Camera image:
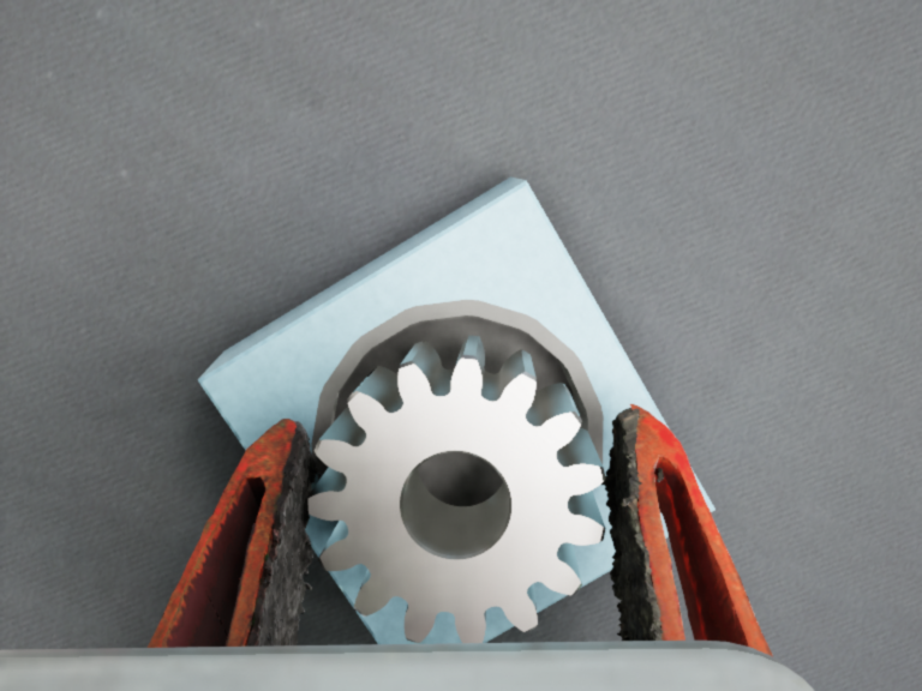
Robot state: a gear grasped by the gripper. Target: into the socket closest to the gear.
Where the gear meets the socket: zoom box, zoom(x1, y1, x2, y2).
zoom(280, 251, 720, 691)
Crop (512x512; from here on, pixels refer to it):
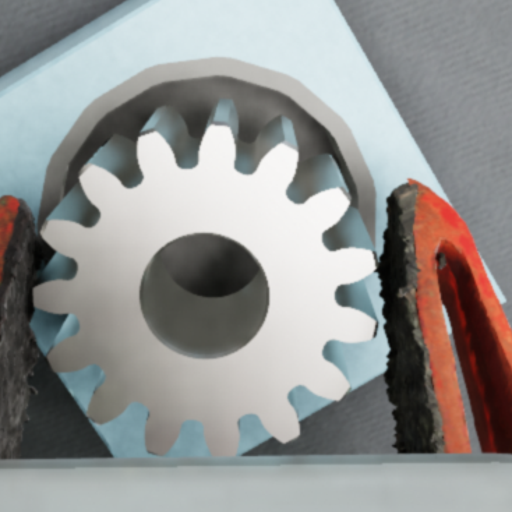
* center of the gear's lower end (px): (212, 245)
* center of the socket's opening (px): (208, 225)
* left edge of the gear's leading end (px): (67, 269)
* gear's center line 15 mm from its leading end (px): (208, 273)
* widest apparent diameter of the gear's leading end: 295 px
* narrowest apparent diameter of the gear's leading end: 287 px
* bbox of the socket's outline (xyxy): [56, 77, 358, 367]
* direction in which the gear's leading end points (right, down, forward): [0.04, -0.12, 0.99]
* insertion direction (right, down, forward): [-0.05, -0.20, 0.98]
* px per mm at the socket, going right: 6.7
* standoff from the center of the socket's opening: 6.5 mm
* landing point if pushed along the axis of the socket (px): (209, 231)
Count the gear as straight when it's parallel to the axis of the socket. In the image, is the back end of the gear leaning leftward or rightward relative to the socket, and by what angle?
Leftward, 4.6°
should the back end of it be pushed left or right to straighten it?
right
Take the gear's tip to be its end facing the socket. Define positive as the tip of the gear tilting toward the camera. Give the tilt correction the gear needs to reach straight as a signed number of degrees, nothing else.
5.2
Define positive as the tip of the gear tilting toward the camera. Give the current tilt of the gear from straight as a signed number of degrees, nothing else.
-5.2
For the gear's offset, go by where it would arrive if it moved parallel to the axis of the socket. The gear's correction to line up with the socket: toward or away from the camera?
Toward
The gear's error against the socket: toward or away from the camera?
Away
